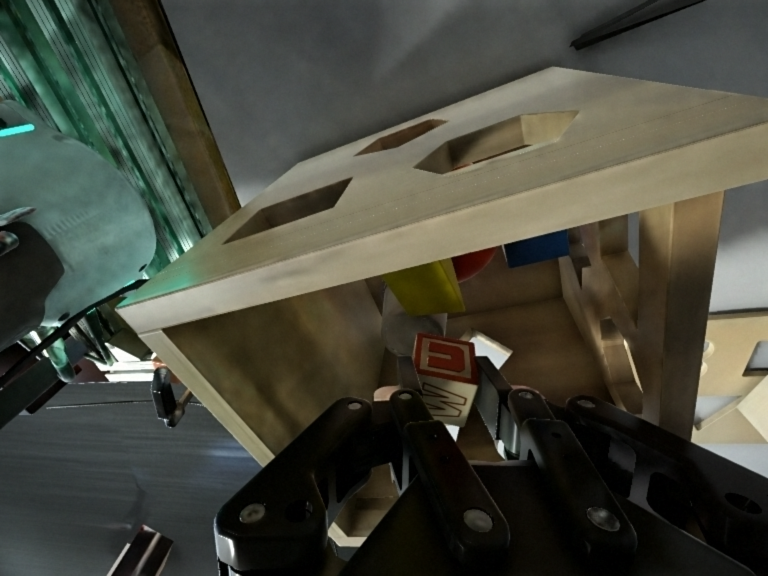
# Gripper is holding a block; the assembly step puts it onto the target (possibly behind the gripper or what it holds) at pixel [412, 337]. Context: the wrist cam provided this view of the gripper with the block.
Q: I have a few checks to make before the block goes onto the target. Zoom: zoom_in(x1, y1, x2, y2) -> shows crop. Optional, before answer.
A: zoom_in(290, 240, 500, 450)
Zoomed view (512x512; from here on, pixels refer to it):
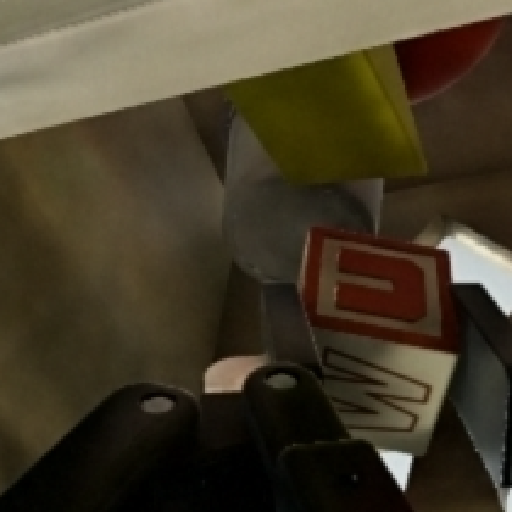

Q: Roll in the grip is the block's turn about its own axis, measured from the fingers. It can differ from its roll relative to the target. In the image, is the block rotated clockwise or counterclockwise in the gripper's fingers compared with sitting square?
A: clockwise

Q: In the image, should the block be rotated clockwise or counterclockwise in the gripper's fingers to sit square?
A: counterclockwise

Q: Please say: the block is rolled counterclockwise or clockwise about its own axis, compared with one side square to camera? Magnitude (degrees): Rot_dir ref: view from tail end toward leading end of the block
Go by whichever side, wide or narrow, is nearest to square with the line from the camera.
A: clockwise, 10 degrees

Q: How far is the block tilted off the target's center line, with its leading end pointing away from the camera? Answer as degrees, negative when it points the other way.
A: 4

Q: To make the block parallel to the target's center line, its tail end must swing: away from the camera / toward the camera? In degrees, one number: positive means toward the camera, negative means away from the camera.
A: -4

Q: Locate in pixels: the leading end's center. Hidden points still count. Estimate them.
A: [366, 287]

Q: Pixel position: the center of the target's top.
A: [297, 237]

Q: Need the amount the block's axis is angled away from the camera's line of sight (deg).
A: 41 degrees

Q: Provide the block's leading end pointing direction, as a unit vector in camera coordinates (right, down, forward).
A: [0.15, -0.50, 0.85]

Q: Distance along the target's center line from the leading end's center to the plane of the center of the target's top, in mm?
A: 15.6 mm

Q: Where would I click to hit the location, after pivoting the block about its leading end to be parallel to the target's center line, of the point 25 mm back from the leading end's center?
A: [366, 379]

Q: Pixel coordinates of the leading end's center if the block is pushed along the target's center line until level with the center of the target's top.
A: [366, 240]
